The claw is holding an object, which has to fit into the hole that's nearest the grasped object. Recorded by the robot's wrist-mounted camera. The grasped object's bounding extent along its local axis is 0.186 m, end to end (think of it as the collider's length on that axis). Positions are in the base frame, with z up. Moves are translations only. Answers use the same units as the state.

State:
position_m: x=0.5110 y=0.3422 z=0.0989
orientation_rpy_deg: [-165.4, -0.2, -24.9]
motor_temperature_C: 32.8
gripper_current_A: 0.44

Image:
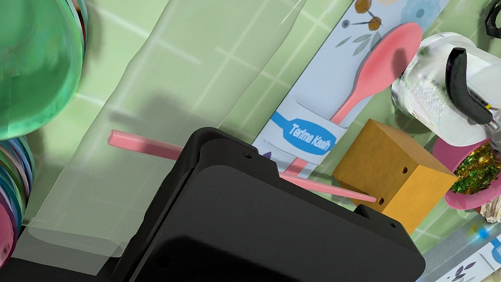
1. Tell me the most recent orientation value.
[-165.4, -0.2, -24.9]

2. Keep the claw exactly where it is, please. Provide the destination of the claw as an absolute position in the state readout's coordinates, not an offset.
x=0.5110 y=0.3422 z=0.0989
